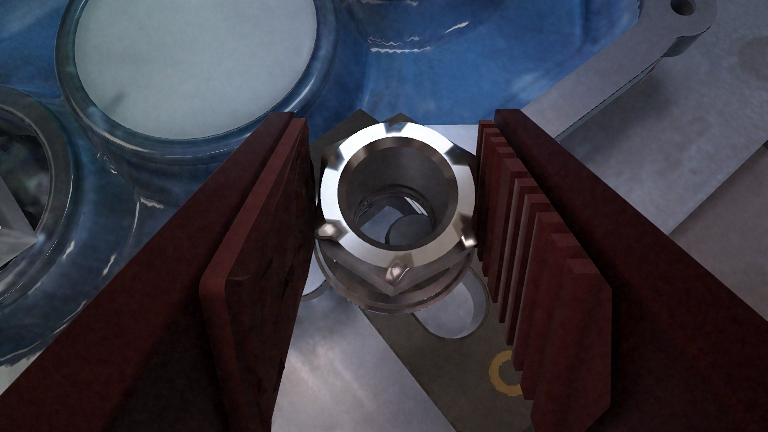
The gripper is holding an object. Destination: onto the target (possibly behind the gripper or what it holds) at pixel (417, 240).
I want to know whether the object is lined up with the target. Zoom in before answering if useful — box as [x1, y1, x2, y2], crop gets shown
[290, 100, 530, 340]
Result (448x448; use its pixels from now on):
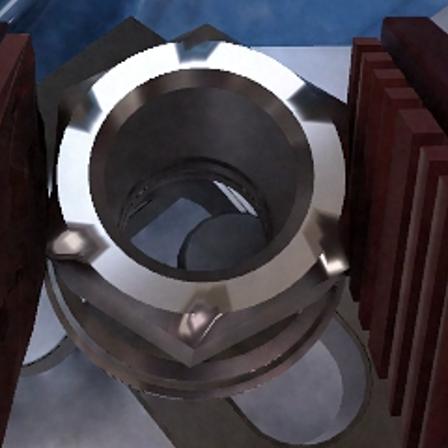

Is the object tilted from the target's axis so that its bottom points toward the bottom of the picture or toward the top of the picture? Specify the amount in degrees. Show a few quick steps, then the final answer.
Bottom at (193, 246)
20 mm back along its center line: (199, 190)
If it were straight, that would be at (196, 187)
The difference has a component of 3.3 px toward the bottom of the picture
At about 11.46 px/mm, that's 3.3 / 11.46 = 0.3 mm
Its back end leans asin(0.3 / 20) = 1° that way, so its bottom points toward the top of the picture
Answer: 1° up

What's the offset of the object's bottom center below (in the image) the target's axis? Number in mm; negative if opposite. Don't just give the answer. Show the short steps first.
Bottom at (193, 246), target at (237, 263)
Gap along the axis ≈ 12.6 mm
Pushed straight on, it lands at (192, 272)
Its miss has a component of 8.9 px toward the bottom of the picture
Scale that way ≈ 8.1 px/mm
Offset = 8.9 / 8.1 = 1.1 mm
Answer: +1.1

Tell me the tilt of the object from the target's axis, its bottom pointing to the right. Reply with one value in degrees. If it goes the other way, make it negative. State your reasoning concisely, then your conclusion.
Bottom at (193, 246)
20 mm back along its center line: (199, 190)
If it were straight, that would be at (196, 187)
The difference has a component of 3.1 px to the right
At about 12.05 px/mm, that's 3.1 / 12.05 = 0.3 mm
Its back end leans asin(0.3 / 20) = 1° that way, so its bottom points to the left
Answer: -1

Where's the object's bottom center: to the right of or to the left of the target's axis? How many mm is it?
5.4 mm left

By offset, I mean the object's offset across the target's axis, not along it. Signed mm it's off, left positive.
5.4 mm
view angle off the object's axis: 13°
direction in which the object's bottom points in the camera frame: [0.00, 0.27, 0.96]
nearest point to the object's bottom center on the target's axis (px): (244, 236)
